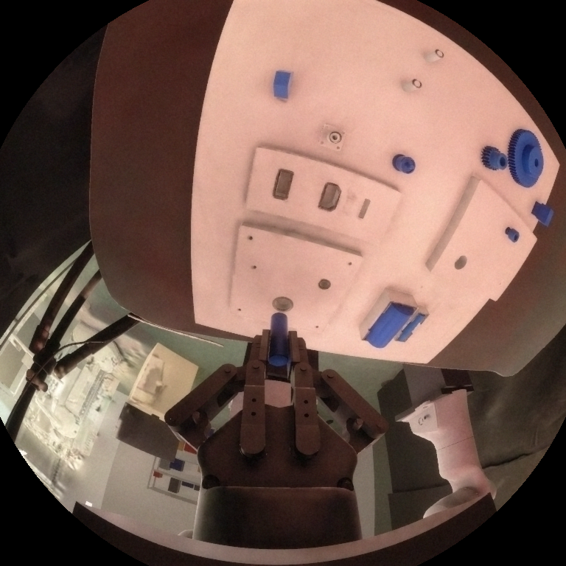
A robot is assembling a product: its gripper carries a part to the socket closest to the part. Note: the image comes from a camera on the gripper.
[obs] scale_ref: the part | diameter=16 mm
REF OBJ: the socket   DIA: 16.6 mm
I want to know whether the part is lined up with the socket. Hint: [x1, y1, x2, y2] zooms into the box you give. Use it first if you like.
[250, 270, 360, 380]
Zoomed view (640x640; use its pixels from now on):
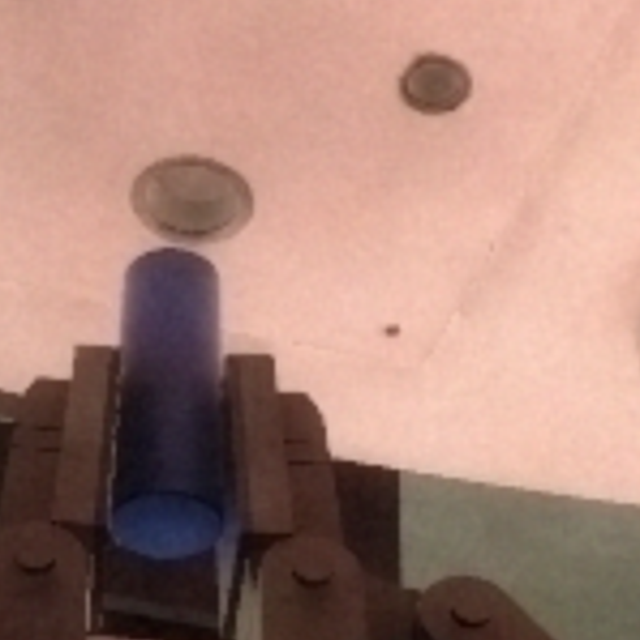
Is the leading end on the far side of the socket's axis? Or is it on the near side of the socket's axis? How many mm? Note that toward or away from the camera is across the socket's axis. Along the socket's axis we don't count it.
near side, 4 mm
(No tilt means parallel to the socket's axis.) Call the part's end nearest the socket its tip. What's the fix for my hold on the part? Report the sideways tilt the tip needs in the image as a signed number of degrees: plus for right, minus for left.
4°
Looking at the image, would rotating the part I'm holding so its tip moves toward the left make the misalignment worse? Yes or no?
Yes
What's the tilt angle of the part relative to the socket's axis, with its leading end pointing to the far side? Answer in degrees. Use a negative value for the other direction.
+5
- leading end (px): (171, 282)
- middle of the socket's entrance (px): (192, 201)
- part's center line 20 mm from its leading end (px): (169, 371)
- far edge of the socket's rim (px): (188, 233)
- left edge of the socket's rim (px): (145, 195)
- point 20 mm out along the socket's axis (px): (182, 283)
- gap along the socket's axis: 24 mm
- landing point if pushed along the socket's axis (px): (184, 183)
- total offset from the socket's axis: 5 mm
